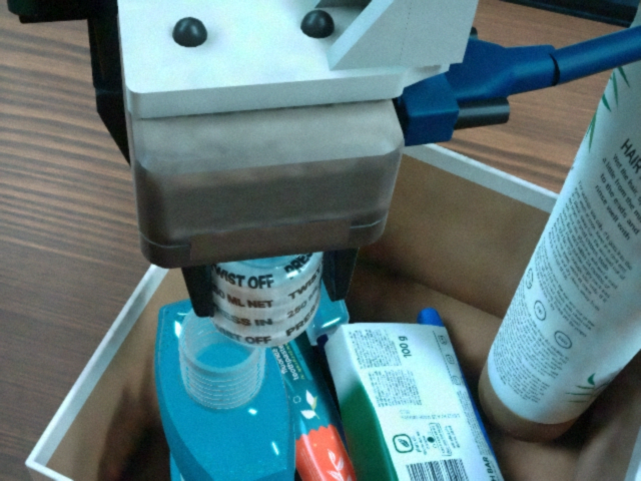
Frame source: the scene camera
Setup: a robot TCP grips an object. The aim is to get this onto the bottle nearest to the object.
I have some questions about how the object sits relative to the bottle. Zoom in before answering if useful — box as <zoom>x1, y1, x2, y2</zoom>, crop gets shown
<zoom>130, 180, 390, 440</zoom>
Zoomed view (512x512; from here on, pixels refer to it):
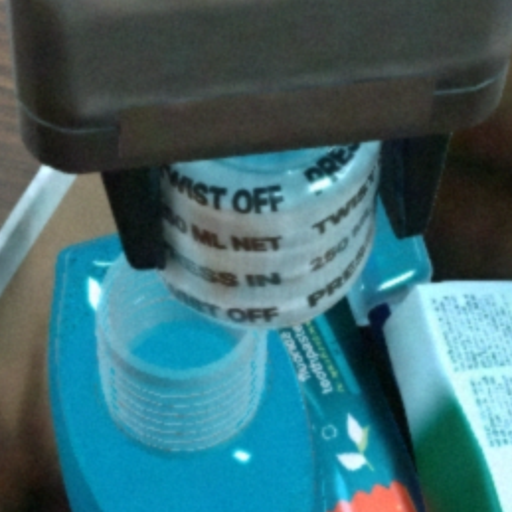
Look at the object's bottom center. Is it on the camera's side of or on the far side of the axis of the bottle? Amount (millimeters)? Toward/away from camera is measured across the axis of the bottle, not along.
9.0 mm to the far side
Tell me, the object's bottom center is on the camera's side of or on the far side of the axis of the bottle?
Far side
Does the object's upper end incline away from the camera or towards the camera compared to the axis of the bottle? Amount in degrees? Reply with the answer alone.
0.0°
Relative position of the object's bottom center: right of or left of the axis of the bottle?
Right
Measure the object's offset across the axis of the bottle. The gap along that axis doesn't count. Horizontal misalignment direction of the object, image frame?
right
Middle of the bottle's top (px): [181, 302]
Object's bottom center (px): [258, 237]
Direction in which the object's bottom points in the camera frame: [-0.08, 0.53, 0.84]
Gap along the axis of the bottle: 2.8 mm
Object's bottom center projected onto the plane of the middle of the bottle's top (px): [258, 247]
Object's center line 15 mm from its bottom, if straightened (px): [261, 184]
